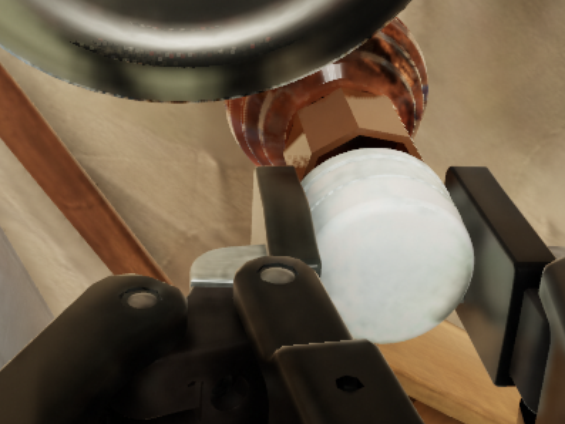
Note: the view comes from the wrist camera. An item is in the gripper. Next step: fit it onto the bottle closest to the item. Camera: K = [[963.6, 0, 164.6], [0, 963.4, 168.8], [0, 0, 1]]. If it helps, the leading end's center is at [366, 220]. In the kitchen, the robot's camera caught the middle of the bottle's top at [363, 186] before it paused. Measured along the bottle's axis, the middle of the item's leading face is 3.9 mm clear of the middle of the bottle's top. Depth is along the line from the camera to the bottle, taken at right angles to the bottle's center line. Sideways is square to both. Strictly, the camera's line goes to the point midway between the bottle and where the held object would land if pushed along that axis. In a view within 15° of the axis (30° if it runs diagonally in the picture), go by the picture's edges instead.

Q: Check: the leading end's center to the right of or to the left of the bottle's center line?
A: left
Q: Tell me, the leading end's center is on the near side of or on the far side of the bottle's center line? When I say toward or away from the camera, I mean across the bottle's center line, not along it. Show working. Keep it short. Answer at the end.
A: Leading end at [366, 220], bottle at [363, 186]
Gap along the axis ≈ 3.9 mm
Pushed straight on, it lands at [362, 208]
Its miss has a component of 20.8 px to the far side
Scale that way ≈ 4.5 px/mm
Offset = 20.8 / 4.5 = 4.6 mm
So: far side
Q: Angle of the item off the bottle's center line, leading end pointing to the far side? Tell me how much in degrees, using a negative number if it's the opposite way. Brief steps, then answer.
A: If it were straight, the item would be seen about 36° from end-on
It's seen about 30° from end-on
Its rear end leans 36 - 30 = 6° to the near side, so its leading end points to the far side
So: 6
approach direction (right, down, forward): [-0.04, -0.51, 0.86]
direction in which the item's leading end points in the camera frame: [0.00, -0.43, 0.90]
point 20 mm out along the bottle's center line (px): [389, 250]
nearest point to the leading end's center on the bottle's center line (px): [368, 197]
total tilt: 6°
